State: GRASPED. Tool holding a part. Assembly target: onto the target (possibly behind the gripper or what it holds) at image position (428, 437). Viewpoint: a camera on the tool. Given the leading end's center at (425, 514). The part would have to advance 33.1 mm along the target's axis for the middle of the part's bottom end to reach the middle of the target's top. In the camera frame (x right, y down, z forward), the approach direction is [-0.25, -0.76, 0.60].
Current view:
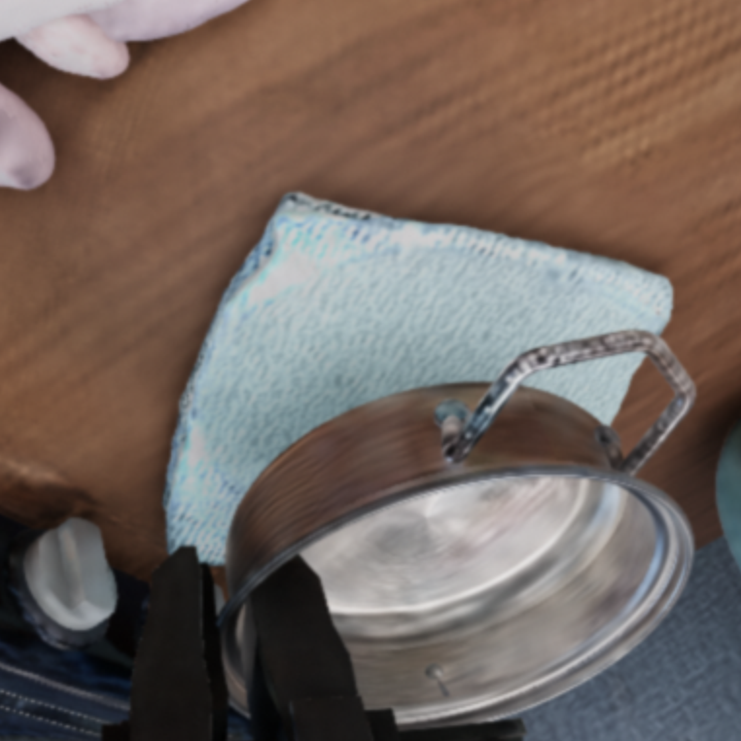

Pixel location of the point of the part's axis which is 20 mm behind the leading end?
(447, 588)
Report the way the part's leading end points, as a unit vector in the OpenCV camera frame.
[-0.19, -0.75, 0.63]
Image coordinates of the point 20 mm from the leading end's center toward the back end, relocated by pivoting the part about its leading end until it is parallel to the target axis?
(452, 589)
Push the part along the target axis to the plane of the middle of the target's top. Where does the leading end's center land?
(385, 409)
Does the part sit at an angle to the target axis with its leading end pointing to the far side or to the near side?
Far side
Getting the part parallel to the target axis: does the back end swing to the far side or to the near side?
Far side
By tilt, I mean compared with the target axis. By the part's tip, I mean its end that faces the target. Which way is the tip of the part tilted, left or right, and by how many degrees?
Right, 3 degrees
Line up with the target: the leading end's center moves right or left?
Right
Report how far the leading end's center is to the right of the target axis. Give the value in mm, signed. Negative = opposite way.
-7
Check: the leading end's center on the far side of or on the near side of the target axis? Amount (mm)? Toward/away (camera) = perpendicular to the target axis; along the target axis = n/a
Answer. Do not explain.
17 mm to the near side
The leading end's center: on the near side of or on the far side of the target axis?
Near side
